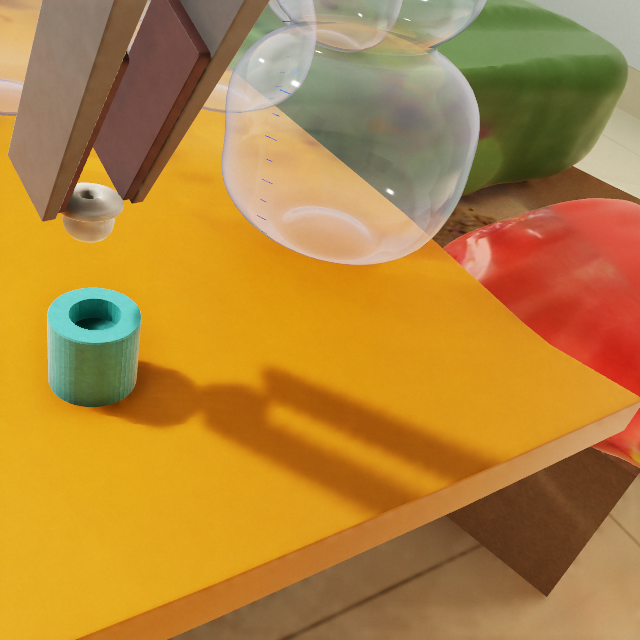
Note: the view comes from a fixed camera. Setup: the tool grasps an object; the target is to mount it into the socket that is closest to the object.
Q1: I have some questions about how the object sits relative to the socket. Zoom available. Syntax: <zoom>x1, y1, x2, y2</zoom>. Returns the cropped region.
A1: <zoom>0, 140, 240, 380</zoom>
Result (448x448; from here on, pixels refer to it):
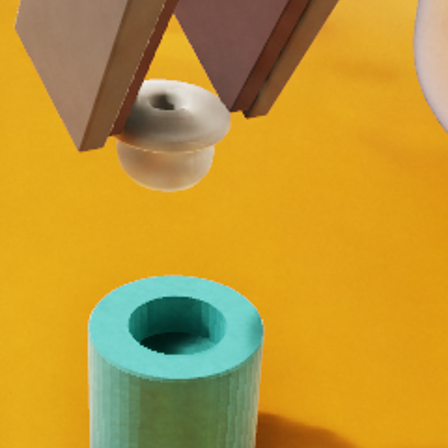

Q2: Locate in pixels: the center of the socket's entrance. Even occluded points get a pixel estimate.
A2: (178, 324)

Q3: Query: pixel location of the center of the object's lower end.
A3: (165, 172)

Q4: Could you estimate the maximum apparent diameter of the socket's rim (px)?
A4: 99 px

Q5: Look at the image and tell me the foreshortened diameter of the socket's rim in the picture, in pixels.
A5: 59 px

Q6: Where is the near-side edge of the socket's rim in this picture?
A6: (177, 355)

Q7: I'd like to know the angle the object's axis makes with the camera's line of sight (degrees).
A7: 59 degrees

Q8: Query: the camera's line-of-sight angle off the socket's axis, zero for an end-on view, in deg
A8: 52 degrees

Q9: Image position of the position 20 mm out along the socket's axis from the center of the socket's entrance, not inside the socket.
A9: (181, 212)

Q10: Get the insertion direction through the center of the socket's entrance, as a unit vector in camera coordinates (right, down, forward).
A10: [-0.22, 0.78, 0.59]

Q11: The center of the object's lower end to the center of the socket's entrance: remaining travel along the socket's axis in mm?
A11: 21.5 mm

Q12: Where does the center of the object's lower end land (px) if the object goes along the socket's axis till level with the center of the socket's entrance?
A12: (162, 292)

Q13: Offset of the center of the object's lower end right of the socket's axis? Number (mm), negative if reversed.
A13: -2.4

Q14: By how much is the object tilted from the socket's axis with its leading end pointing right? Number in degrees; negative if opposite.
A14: 0

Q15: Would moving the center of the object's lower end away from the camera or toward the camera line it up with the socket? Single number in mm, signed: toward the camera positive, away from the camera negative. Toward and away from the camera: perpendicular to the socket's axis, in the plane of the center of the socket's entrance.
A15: +7.7

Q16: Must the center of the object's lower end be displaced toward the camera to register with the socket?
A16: Yes
